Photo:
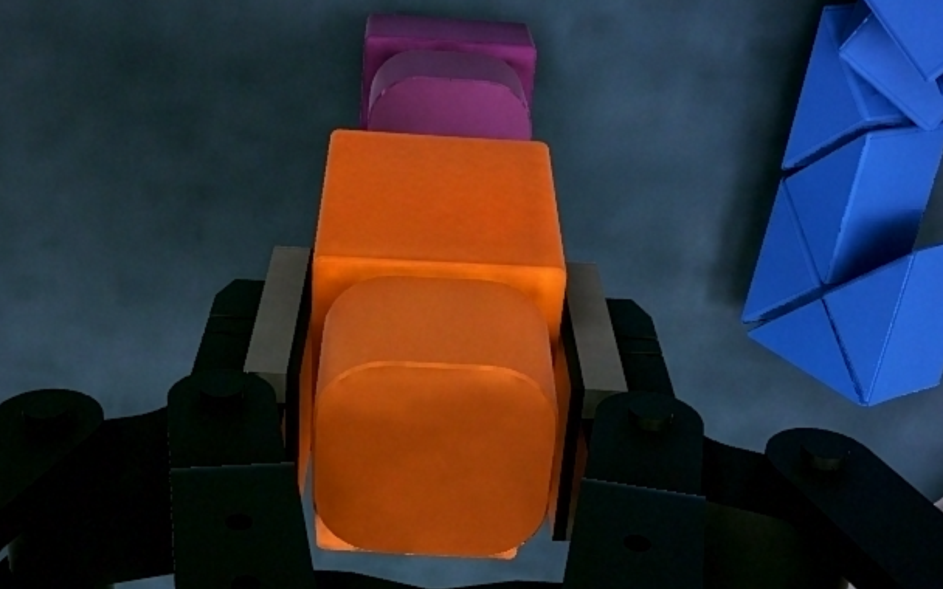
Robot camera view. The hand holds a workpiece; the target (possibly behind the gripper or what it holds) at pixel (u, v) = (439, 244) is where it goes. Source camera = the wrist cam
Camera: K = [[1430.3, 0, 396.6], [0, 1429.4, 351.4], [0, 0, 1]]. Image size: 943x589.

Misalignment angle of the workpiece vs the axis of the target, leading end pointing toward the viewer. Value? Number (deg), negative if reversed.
+7.6
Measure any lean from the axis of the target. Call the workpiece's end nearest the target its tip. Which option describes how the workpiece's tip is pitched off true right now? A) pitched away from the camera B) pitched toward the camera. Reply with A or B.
B
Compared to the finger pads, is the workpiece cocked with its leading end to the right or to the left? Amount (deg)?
0.4° left
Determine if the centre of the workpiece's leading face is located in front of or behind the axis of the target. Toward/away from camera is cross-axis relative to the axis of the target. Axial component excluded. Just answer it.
in front
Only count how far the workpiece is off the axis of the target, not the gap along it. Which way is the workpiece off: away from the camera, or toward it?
toward
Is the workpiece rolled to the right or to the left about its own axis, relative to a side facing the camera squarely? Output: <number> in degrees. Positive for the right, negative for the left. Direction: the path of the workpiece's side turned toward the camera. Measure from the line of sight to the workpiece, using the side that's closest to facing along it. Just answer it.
+2.9
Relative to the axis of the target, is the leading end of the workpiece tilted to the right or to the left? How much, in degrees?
1.2° right
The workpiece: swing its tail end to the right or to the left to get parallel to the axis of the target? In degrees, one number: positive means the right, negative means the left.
+1.2
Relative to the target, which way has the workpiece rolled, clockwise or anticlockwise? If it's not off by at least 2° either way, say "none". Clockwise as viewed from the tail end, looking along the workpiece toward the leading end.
none
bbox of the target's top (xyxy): [349, 71, 539, 399]
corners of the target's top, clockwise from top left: (369, 71), (539, 83), (503, 399), (349, 389)
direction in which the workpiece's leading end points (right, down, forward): [0.02, -0.55, 0.83]
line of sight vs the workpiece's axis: 32.4°
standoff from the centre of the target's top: 37.1 mm
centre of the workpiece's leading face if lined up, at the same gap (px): (444, 332)
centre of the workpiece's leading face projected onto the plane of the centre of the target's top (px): (425, 235)
